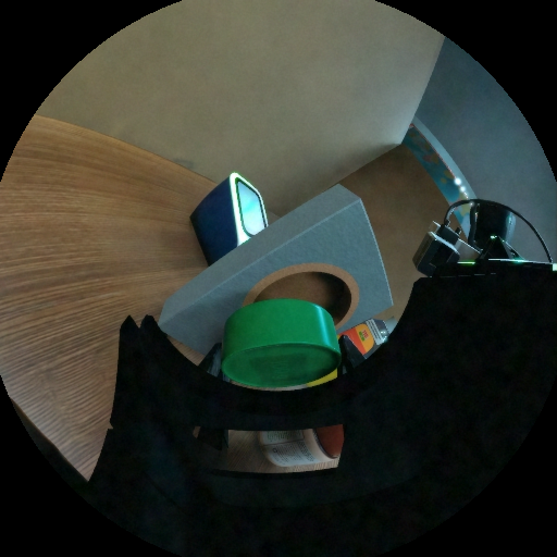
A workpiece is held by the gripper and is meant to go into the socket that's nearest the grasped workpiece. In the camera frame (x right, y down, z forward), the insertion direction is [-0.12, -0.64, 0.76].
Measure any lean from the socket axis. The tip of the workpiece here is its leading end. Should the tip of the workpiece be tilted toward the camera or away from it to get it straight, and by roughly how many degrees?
Away from the camera, 3°
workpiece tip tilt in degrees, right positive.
4
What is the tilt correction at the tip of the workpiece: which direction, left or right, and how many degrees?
Left, 4°
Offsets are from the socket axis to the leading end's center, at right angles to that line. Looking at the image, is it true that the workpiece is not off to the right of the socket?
Yes
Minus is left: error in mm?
-18 mm
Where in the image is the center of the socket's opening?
(302, 312)
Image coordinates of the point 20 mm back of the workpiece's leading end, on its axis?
(281, 364)
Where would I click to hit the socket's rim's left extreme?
(252, 322)
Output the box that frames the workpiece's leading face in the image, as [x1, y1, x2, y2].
[223, 298, 332, 357]
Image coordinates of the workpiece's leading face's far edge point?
(286, 356)
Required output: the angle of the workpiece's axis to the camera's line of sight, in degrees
59°
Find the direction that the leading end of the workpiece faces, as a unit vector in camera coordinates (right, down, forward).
[-0.06, -0.68, 0.73]
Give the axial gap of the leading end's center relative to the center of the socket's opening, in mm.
15 mm
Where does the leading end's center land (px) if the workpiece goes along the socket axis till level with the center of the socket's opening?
(276, 316)
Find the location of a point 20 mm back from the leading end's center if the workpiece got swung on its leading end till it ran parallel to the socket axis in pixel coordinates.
(283, 363)
